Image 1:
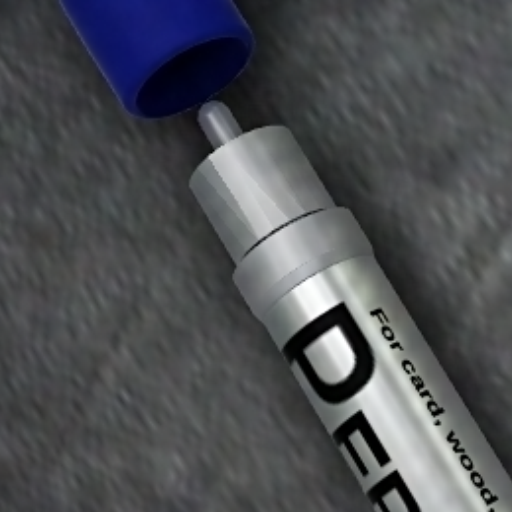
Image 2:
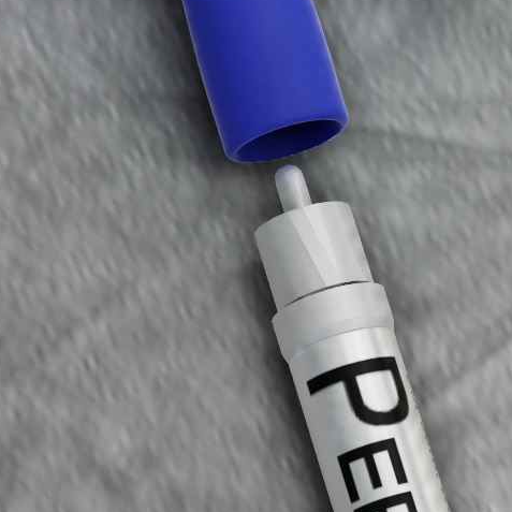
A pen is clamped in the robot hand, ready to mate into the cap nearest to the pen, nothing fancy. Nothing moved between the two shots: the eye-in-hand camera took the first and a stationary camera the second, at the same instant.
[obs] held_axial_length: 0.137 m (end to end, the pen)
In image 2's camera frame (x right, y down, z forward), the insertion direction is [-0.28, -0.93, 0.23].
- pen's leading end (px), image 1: x=206, y=103
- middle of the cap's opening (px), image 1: x=192, y=77
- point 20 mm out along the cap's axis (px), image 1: x=283, y=224
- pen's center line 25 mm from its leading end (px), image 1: x=318, y=288
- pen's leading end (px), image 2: x=285, y=165
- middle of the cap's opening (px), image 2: x=288, y=140
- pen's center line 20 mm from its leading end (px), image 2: x=329, y=309
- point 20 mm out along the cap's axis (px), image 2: x=331, y=284
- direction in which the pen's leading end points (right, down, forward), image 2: [-0.29, -0.92, 0.25]
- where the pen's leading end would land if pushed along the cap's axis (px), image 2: x=279, y=145
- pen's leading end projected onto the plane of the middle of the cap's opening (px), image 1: x=194, y=83
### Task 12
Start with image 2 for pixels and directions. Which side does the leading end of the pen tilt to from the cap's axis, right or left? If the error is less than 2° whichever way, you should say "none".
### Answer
none
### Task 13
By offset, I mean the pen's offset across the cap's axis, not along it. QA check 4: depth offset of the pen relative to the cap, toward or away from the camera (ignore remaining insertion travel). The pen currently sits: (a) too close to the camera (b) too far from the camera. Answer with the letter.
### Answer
b
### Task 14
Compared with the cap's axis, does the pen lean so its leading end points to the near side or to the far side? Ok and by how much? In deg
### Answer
far side, 1°
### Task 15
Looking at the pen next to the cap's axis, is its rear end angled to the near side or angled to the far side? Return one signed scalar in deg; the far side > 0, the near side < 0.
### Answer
-1
